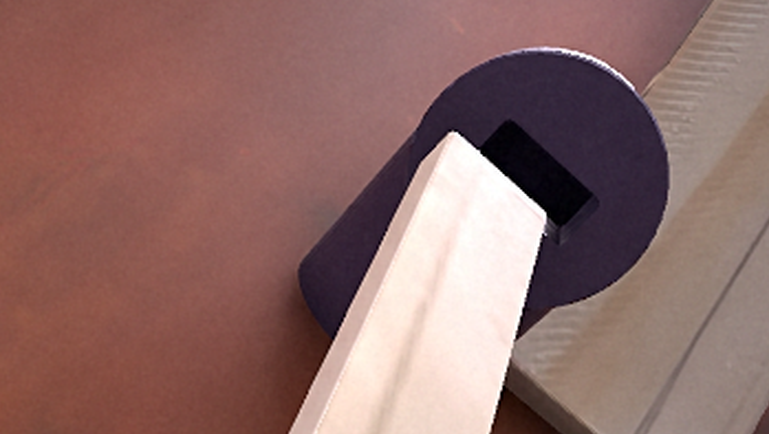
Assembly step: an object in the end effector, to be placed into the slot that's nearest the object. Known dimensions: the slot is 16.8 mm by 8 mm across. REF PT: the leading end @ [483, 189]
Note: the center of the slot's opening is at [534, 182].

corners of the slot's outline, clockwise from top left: [509, 115], [603, 203], [559, 247], [466, 161]
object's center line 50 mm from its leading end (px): [424, 348]
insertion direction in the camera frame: [0.24, -0.21, 0.95]
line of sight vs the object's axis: 18°
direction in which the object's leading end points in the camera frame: [0.29, -0.40, 0.87]
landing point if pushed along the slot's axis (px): [492, 172]
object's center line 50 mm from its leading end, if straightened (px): [455, 241]
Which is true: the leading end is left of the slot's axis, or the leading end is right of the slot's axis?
left
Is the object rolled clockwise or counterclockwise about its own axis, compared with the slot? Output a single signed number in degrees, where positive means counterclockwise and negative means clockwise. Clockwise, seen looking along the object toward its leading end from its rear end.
-1
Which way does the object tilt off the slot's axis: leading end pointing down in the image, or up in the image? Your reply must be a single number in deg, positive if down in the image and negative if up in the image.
-12
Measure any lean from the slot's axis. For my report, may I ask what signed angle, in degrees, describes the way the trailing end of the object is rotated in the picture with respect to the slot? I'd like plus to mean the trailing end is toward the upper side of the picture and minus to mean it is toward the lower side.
-12°
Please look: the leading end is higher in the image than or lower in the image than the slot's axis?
higher
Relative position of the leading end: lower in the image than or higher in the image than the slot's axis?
higher
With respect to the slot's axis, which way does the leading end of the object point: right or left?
right
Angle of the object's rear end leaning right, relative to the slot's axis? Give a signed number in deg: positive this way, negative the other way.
-3
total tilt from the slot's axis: 12°
